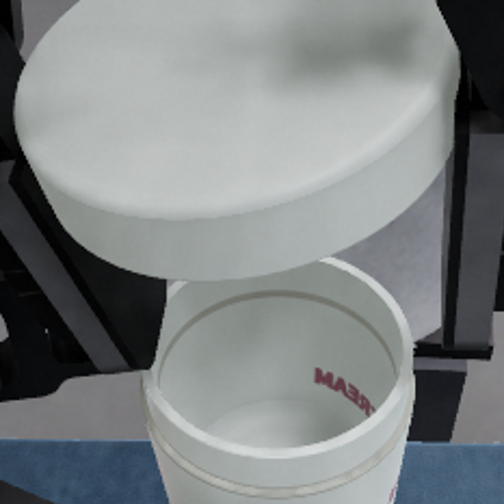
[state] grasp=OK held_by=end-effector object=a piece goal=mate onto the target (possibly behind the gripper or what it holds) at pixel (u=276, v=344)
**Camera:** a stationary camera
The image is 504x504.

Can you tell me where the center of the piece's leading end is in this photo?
(250, 130)
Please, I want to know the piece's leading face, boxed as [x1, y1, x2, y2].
[47, 6, 461, 283]
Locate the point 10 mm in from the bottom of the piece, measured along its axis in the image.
(230, 53)
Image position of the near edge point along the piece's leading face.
(255, 279)
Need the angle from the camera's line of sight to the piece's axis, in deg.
56 degrees
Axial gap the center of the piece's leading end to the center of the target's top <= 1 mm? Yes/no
no
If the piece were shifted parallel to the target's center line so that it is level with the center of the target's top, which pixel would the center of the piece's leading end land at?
(262, 341)
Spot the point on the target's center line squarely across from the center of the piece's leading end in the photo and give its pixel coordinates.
(268, 133)
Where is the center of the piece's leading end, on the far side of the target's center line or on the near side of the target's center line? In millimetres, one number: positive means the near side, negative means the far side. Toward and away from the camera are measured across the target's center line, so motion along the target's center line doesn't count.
-0.6
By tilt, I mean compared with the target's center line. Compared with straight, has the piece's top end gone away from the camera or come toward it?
Away
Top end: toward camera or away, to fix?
toward
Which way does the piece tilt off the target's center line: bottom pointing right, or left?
right
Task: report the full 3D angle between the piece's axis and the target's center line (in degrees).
10 degrees
